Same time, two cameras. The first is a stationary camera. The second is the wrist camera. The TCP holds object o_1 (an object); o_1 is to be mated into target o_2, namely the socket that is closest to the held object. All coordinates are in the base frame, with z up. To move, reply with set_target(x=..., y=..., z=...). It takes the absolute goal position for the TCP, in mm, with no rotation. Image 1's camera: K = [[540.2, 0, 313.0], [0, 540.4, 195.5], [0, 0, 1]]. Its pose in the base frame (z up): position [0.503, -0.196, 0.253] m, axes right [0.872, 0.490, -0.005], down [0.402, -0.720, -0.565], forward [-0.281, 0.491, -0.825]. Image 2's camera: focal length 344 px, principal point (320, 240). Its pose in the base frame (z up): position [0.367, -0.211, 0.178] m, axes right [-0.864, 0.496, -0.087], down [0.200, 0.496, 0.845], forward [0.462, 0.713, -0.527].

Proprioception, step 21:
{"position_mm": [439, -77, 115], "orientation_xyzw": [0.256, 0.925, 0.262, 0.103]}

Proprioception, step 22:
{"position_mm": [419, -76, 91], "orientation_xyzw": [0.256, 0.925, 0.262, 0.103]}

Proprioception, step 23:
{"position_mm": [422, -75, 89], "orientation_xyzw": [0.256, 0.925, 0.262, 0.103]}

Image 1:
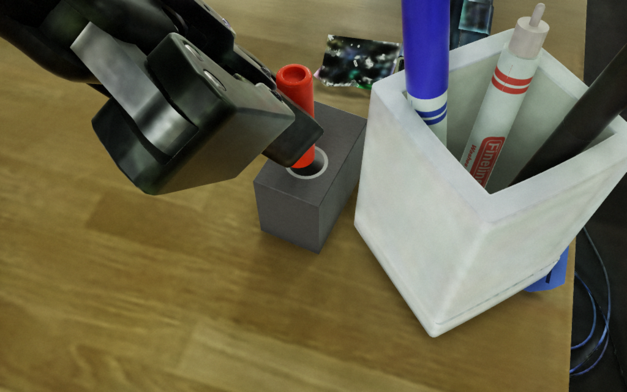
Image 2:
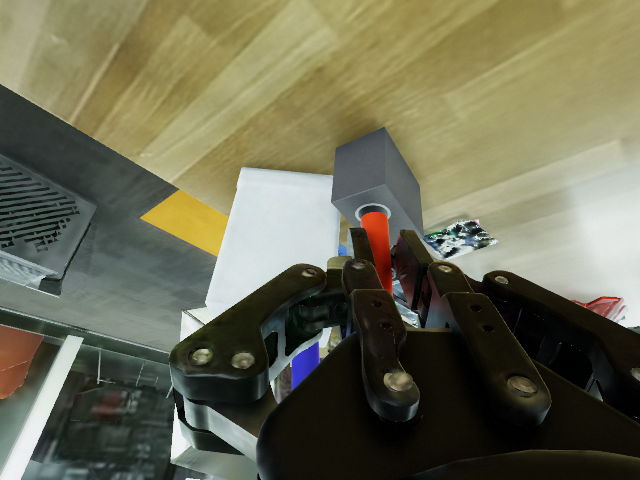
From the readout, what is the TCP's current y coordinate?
-75

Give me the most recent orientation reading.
[0.256, 0.925, 0.262, 0.103]

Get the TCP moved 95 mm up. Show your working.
Now at [422, -75, 89]
Move by [0, 0, 95]
x: 422 + 0 = 422
y: -75 + 0 = -75
z: 89 + 95 = 184
Answer: set_target(x=422, y=-75, z=184)

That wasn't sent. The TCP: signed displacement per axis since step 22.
[3, 1, -2]
